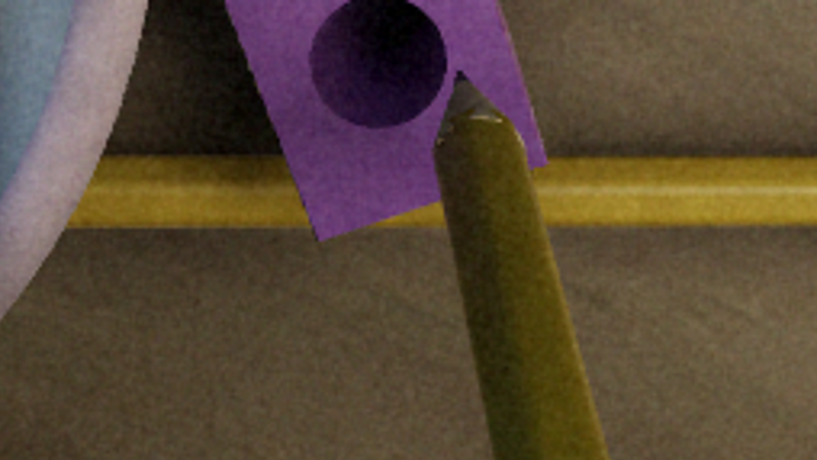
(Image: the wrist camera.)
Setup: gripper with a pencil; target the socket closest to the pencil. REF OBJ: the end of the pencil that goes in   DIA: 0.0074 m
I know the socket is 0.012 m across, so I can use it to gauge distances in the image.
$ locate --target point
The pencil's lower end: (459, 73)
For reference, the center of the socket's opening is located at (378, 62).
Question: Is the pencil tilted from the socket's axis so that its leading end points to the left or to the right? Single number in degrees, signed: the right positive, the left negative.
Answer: -0.6

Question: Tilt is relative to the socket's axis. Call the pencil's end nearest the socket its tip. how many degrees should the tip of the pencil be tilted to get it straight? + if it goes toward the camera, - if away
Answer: -3.8°

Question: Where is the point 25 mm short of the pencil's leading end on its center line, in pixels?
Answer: (490, 201)

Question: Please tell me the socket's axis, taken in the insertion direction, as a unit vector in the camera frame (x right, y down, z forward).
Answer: [-0.08, -0.51, 0.85]

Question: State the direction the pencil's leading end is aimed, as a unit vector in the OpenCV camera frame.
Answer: [-0.10, -0.57, 0.82]

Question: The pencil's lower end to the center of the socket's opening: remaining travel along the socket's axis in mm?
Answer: 5.7 mm

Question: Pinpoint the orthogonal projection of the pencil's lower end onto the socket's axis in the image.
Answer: (381, 84)

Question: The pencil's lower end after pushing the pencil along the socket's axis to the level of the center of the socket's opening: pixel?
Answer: (454, 51)

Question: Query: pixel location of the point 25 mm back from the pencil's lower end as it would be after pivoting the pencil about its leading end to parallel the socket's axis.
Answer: (483, 182)
